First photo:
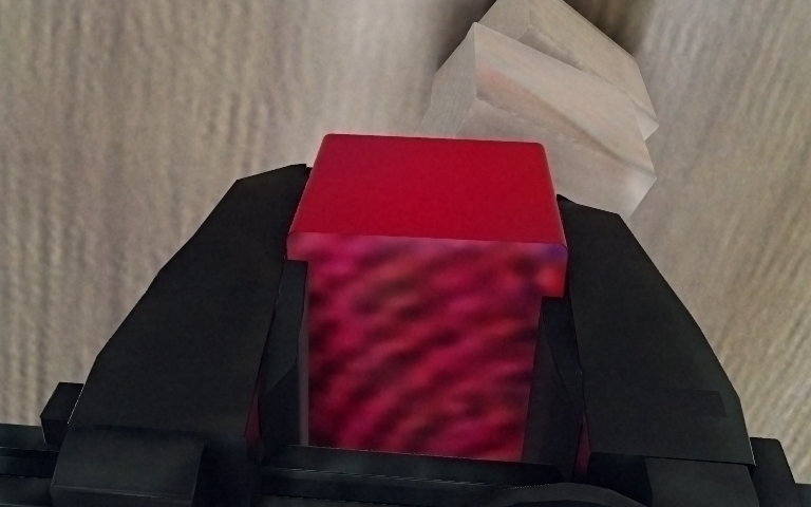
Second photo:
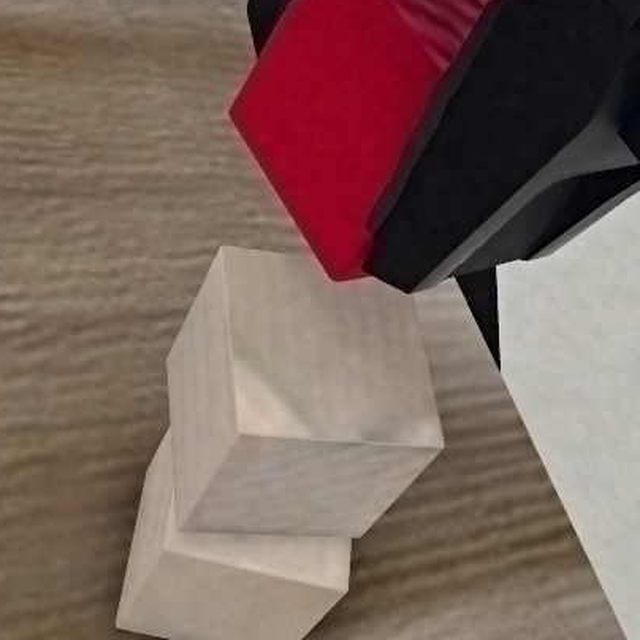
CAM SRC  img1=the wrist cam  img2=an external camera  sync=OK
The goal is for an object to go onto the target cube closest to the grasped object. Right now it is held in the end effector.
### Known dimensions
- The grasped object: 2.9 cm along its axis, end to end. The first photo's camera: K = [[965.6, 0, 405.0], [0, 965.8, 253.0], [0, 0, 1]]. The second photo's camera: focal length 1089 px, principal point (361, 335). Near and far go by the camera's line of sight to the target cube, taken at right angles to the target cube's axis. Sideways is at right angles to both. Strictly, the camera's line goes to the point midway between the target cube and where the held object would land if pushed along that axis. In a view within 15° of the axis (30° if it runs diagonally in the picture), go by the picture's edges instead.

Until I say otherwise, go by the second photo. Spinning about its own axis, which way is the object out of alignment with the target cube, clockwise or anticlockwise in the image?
It's out anticlockwise.
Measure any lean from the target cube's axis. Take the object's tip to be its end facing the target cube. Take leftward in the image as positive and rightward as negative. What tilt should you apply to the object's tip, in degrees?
-3°
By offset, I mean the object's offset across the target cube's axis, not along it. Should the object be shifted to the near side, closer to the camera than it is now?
Yes
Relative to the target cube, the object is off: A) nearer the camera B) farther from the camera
B
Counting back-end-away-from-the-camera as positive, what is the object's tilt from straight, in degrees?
5 degrees
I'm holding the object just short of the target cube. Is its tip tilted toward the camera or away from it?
Toward the camera.
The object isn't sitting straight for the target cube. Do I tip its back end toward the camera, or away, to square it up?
Toward
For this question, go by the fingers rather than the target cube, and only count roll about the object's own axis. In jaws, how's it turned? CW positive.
-2°
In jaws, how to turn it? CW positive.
+2°
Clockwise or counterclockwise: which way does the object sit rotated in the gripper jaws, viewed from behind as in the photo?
Counterclockwise
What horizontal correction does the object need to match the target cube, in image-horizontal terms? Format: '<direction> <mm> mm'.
right 8.2 mm
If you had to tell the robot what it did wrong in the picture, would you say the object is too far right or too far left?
I'd say it's too far left.
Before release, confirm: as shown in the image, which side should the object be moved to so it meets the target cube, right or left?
Right
